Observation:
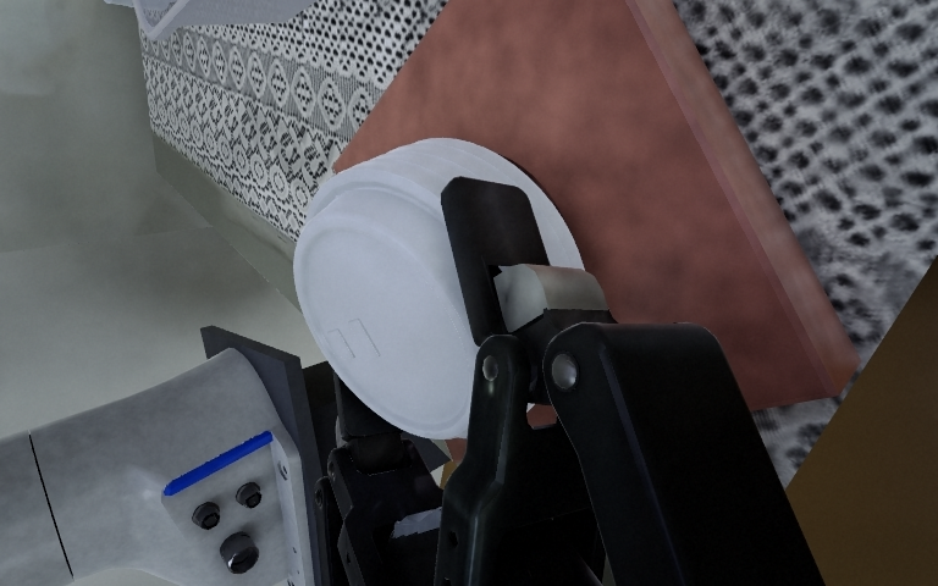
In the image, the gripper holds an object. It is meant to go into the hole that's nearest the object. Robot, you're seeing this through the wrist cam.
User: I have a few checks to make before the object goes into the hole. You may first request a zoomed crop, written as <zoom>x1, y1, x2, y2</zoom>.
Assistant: <zoom>280, 0, 760, 480</zoom>
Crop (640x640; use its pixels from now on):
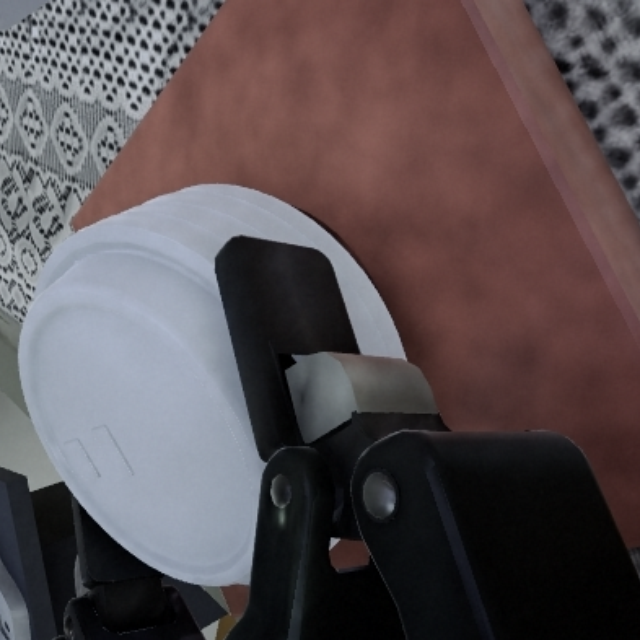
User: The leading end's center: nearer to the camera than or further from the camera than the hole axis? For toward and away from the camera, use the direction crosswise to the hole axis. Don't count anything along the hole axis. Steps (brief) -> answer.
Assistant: Leading end at x=249, y=363, hole at x=263, y=369
Gap along the axis ≈ 15.9 mm
Pushed straight in, it lands at x=295, y=350
Its miss has a component of 35.2 px nearer to the camera
Scale that way ≈ 2.74 px/mm
Offset = 35.2 / 2.74 = 12.8 mm
=> Nearer
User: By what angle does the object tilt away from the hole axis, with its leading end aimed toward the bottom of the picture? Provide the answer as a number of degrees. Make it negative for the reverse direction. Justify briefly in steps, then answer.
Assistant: Leading end at x=249, y=363
30 mm back along its center line: x=162, y=427
If it were straight, that would be at x=142, y=391
The difference has a component of 40.0 px toward the bottom of the picture
At about 4.93 px/mm, that's 40.0 / 4.93 = 8.1 mm
Its back end leans asin(8.1 / 30) = 16° that way, so its leading end points toward the top of the picture
=> -16
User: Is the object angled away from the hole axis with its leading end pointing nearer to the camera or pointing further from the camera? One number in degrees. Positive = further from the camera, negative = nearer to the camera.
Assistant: 3
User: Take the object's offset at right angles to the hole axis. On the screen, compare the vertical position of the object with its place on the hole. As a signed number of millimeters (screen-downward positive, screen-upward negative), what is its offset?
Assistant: -2.5 mm
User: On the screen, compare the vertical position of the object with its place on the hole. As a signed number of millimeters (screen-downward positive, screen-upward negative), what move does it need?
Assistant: +2.5 mm
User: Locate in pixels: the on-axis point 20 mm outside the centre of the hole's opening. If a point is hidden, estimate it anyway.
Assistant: x=205, y=386
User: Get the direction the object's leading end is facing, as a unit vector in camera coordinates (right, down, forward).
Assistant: [0.58, -0.46, 0.67]
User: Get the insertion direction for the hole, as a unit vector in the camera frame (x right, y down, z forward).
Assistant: [0.72, -0.22, 0.66]
